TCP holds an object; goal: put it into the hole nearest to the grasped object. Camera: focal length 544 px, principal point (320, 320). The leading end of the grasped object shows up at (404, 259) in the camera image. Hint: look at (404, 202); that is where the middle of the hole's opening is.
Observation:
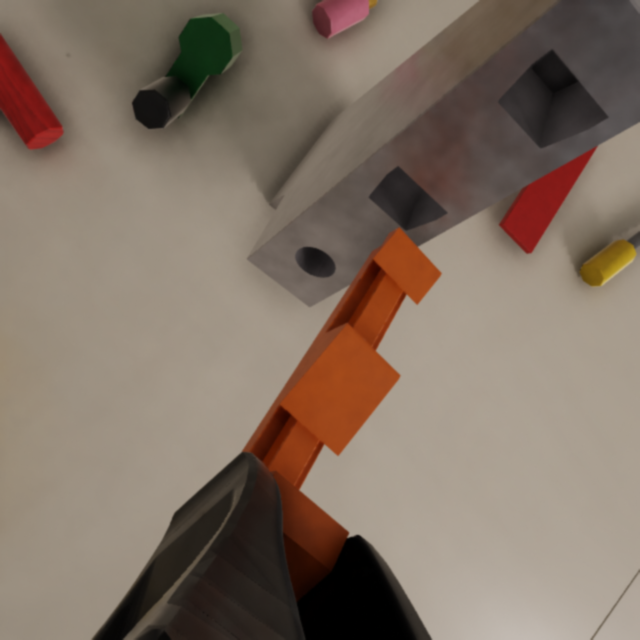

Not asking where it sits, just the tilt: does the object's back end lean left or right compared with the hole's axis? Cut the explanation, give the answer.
left

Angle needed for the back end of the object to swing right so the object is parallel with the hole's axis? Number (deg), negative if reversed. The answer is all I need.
7

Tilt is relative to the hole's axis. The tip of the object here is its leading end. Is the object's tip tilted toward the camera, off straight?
No.

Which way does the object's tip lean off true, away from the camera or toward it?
Away

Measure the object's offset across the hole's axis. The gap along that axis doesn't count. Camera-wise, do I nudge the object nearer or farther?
nearer

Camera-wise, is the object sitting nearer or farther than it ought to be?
farther

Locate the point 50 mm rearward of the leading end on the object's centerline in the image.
(335, 377)

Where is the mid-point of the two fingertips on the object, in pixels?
(279, 527)

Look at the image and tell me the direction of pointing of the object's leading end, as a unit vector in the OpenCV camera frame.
[0.45, -0.68, 0.58]

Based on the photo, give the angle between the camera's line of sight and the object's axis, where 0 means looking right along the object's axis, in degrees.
45°

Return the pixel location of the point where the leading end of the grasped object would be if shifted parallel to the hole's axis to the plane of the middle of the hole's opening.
(414, 232)

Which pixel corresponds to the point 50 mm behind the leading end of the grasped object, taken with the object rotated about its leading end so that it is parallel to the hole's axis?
(353, 393)

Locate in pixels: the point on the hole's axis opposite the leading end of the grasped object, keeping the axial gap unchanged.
(393, 230)
